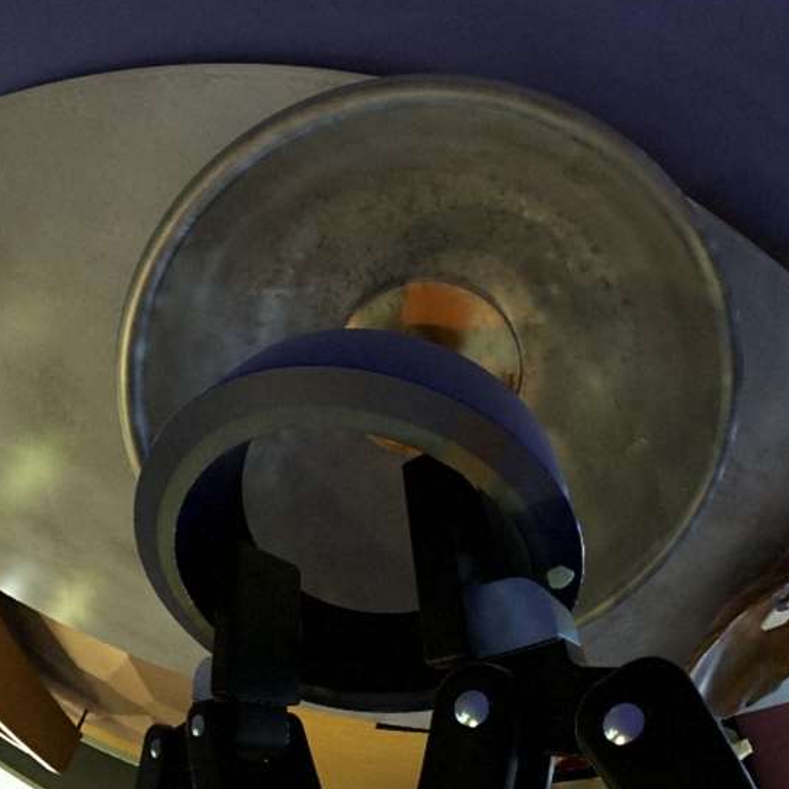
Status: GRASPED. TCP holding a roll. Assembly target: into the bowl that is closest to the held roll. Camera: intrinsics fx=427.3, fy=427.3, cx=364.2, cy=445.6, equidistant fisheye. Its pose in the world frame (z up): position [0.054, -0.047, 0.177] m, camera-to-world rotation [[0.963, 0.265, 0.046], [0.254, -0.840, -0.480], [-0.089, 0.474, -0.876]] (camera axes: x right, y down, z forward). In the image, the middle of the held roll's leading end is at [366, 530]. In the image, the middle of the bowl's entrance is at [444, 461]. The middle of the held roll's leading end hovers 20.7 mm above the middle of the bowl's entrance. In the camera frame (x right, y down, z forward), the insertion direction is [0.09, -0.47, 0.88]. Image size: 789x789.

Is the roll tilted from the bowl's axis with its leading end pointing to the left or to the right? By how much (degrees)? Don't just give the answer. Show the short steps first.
Leading end at [366, 530]
20 mm back along its center line: [351, 588]
If it were straight, that would be at [357, 591]
The difference has a component of 5.9 px to the left
At about 4.79 px/mm, that's 5.9 / 4.79 = 1.2 mm
Its tail end leans asin(1.2 / 20) = 3° that way, so its leading end points to the right
=> 3 degrees right
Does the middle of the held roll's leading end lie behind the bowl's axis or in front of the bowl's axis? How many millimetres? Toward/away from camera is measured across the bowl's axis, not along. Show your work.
Leading end at [366, 530], bowl at [444, 461]
Gap along the axis ≈ 20.7 mm
Pushed straight in, it lands at [372, 484]
Its miss has a component of 22.6 px away from the viewer
Scale that way ≈ 3.05 px/mm
Offset = 22.6 / 3.05 = 7.4 mm
=> 7.4 mm behind
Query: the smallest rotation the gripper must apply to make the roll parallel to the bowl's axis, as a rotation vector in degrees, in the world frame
[1, 4, 0]
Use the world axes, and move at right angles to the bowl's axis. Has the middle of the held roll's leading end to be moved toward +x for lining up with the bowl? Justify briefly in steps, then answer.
Move to the right ≈ 20.2 mm, along [0.95, 0.30, 0.00]
Move away from the viewer ≈ -7.4 mm, along [0.30, -0.95, 0.00]
x: 20.2 × 0.95 + -7.4 × 0.3 = 17.0 mm
=> Yes
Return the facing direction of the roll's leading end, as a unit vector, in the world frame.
[0.07, -0.01, -1.00]
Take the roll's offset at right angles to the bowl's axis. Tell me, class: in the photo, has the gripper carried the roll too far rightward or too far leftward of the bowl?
It has carried it too far leftward.
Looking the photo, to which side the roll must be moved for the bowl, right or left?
Right
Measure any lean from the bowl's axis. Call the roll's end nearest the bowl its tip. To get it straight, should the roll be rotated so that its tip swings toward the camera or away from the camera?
Toward the camera
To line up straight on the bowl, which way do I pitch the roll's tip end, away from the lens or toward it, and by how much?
Toward the lens, 2°
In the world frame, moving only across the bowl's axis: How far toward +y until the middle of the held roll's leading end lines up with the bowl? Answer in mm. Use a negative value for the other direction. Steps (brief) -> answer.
Move to the right ≈ 20.2 mm, along [0.95, 0.30, 0.00]
Move away from the viewer ≈ -7.4 mm, along [0.30, -0.95, 0.00]
y: 20.2 × 0.3 + -7.4 × -0.95 = 13.1 mm
=> 13.1
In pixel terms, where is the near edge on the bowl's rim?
[442, 91]
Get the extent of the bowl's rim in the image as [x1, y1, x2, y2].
[132, 95, 732, 657]
